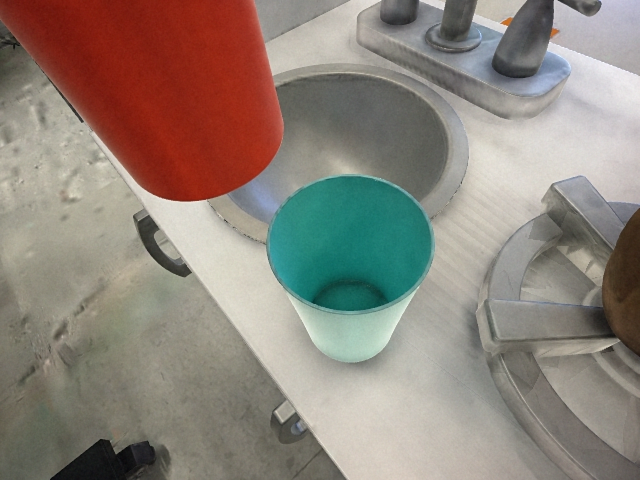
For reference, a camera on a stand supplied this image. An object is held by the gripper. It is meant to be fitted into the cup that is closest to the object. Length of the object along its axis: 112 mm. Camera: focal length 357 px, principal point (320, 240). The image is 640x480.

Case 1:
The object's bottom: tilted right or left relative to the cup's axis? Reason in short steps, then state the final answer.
Bottom at (208, 143)
20 mm back along its center line: (165, 56)
If it were straight, that would be at (170, 54)
The difference has a component of 4.8 px left
At about 5.85 px/mm, that's 4.8 / 5.85 = 0.8 mm
Its top leans asin(0.8 / 20) = 2° that way, so its bottom points right
=> right
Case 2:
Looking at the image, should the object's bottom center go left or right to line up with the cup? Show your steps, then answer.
Bottom at (208, 143), cup at (348, 235)
Gap along the axis ≈ 34.5 mm
Pushed straight in, it lands at (246, 231)
Its miss has a component of 98.8 px left
Scale that way ≈ 3.38 px/mm
Offset = 98.8 / 3.38 = 29.2 mm
=> right
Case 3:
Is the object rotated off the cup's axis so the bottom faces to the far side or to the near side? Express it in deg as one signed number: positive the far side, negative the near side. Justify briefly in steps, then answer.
If it were straight, the object would be seen about 52° from end-on
It's seen about 52° from end-on
Its top leans 52 - 52 = 0°
=> 0
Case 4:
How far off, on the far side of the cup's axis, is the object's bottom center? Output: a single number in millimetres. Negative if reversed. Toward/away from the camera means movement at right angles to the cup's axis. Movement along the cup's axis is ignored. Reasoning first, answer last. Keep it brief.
Bottom at (208, 143), cup at (348, 235)
Gap along the axis ≈ 34.5 mm
Pushed straight in, it lands at (246, 231)
Its miss has a component of 25.4 px to the far side
Scale that way ≈ 2.76 px/mm
Offset = 25.4 / 2.76 = 9.2 mm
=> 9.2
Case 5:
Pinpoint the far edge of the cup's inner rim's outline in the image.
(330, 177)
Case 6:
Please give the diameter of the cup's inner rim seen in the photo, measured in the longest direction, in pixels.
162
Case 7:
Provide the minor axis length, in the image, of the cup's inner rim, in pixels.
134
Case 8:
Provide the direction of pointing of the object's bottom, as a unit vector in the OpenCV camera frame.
[0.11, 0.52, 0.85]
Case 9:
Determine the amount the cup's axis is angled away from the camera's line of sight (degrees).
34
